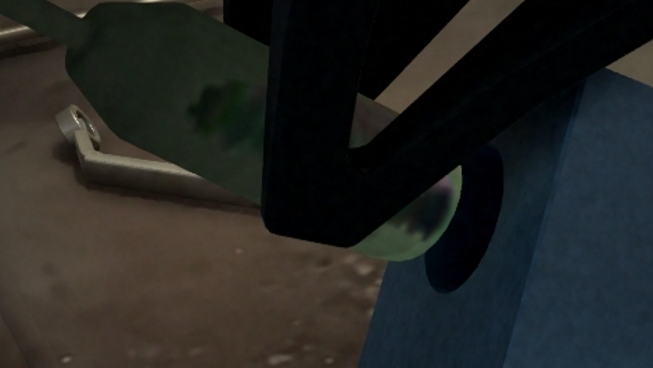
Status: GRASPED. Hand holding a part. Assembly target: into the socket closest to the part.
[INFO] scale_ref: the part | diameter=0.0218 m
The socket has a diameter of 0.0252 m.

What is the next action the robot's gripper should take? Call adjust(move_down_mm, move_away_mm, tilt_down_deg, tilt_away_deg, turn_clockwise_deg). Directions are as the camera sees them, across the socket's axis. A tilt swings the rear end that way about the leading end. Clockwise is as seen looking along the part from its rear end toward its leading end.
adjust(0.1, -0.1, 6, 15, 0)
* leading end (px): (418, 201)
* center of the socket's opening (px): (462, 216)
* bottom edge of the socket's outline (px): (437, 292)
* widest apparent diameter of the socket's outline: 159 px
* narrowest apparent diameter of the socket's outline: 65 px
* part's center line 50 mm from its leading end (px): (147, 68)
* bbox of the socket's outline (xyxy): [424, 141, 503, 293]
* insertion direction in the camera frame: [0.87, 0.31, 0.38]
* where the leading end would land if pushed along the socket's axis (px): (462, 216)
